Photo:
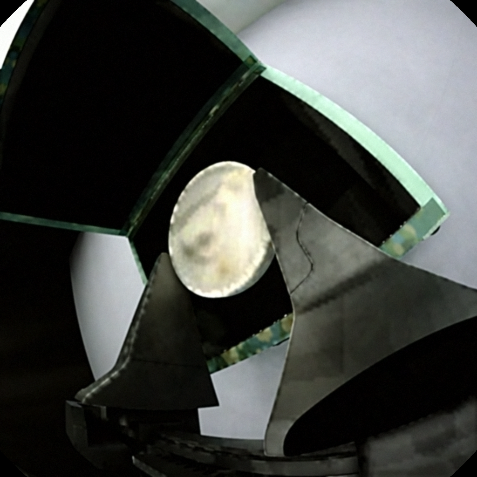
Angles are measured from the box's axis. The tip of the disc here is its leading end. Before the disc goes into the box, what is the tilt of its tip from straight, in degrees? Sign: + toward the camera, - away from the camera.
+3°
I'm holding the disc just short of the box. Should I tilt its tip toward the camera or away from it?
Away from the camera.
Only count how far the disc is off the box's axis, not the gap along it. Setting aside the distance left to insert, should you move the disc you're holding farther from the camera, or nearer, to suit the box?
Farther
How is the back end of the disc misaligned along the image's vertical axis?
Tilted up
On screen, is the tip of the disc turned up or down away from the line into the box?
down
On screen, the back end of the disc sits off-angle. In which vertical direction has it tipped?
Up
